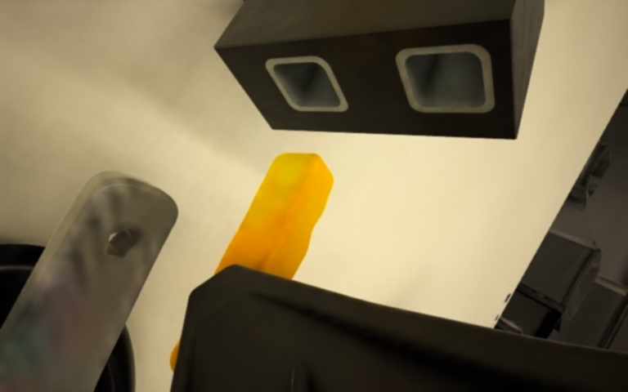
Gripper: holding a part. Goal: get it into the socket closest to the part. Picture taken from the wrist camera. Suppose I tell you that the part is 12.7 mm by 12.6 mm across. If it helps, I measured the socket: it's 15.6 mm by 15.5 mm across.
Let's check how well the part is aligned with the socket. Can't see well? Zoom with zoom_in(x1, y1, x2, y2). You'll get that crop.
zoom_in(170, 0, 470, 300)
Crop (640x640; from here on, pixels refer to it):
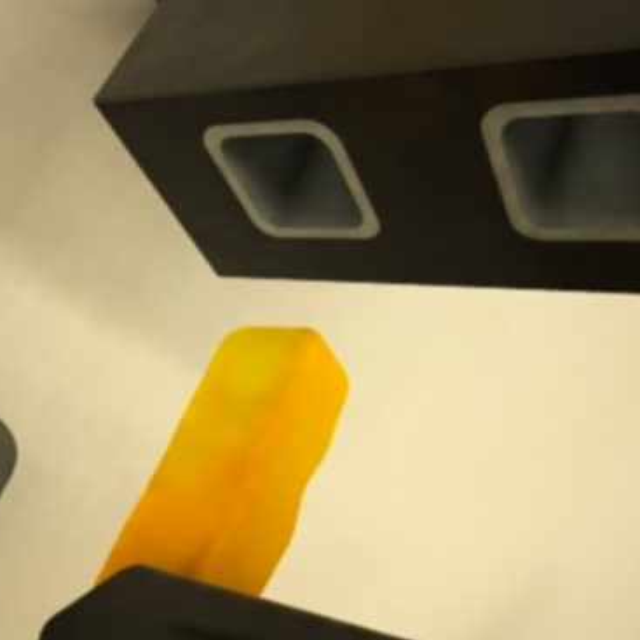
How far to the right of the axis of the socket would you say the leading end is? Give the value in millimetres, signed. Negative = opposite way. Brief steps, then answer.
Leading end at (298,346), socket at (291,183)
Gap along the axis ≈ 20.1 mm
Pushed straight in, it lands at (360,214)
Its miss has a component of 74.7 px right
Scale that way ≈ 8.21 px/mm
Offset = 74.7 / 8.21 = 9.1 mm
Answer: +9.1
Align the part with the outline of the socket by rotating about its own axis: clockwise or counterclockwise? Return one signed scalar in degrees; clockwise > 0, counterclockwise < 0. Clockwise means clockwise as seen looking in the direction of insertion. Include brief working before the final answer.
Across its leading end, its midline runs from (259,344) to (340,348)
Matched to the socket, that would run from (257,342) to (341,350)
So it's rolled about 3° counterclockwise
Answer: +3
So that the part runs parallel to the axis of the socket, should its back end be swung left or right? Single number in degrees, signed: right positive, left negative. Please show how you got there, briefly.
Leading end at (298,346)
20 mm back along its center line: (224,500)
If it were straight, that would be at (225,501)
The difference has a component of 1.4 px left
At about 9.63 px/mm, that's 1.4 / 9.63 = 0.1 mm
Its back end leans asin(0.1 / 20) = 0° that way
Answer: 0
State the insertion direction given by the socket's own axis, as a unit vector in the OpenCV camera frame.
[0.37, -0.84, 0.40]
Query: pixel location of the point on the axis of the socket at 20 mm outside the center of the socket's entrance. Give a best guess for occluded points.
(224,312)
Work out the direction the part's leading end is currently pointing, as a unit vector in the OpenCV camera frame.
[0.38, -0.83, 0.41]
